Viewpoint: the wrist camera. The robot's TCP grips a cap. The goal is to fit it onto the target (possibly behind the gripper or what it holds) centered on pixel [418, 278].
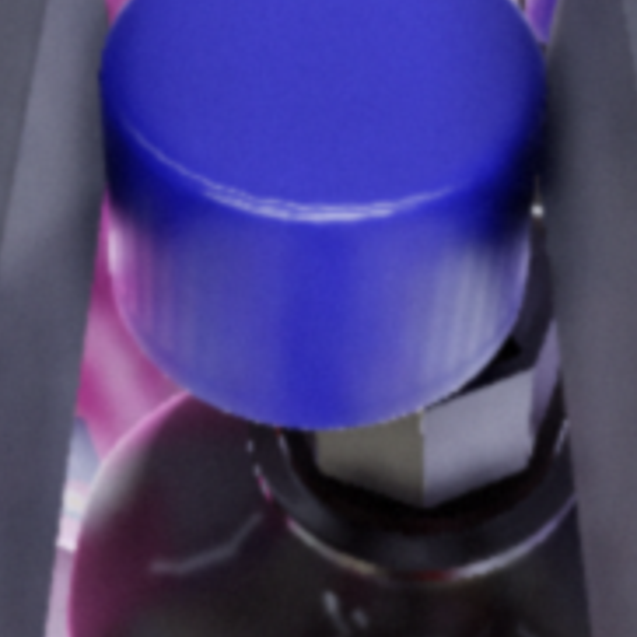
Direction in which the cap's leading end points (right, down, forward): [-0.04, 0.73, 0.68]
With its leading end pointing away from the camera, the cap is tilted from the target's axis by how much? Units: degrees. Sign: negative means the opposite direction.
-1.4
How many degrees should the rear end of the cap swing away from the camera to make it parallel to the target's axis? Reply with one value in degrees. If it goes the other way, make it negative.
-1.4
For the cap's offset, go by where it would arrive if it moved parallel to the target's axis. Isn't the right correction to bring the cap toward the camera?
No
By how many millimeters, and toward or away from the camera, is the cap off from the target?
5 mm toward the camera.
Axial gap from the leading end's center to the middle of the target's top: 0.010 m
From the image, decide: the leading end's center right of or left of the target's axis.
Left
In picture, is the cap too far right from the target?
No
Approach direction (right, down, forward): [0.04, 0.71, 0.70]
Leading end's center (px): (319, 253)
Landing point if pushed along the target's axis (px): (327, 340)
